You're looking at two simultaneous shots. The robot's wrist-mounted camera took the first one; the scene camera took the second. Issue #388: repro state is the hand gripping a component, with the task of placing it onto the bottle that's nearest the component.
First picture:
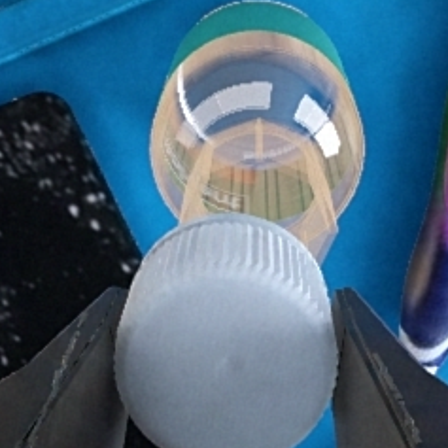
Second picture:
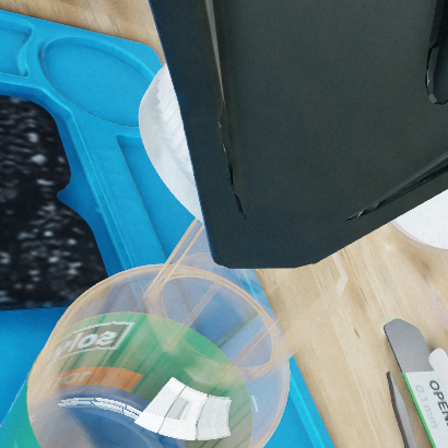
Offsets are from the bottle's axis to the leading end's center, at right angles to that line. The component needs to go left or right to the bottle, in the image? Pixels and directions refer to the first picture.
Right

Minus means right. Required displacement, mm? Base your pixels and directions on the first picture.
-4.4 mm

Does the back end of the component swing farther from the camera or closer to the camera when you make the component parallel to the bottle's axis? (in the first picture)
farther

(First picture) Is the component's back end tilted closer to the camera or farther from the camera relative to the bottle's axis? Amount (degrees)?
6° closer

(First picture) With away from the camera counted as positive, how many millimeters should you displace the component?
-9.3 mm

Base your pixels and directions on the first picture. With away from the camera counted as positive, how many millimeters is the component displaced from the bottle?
9.3 mm
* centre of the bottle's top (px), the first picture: [257, 229]
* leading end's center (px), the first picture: [229, 307]
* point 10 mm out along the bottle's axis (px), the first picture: [258, 255]
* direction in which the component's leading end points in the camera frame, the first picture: [0.03, -0.23, 0.97]
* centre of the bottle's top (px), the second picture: [276, 252]
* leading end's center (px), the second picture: [249, 168]
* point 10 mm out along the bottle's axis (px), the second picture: [308, 213]
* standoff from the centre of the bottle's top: 9.8 mm
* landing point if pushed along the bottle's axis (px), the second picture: [220, 210]
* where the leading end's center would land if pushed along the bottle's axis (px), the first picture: [230, 279]
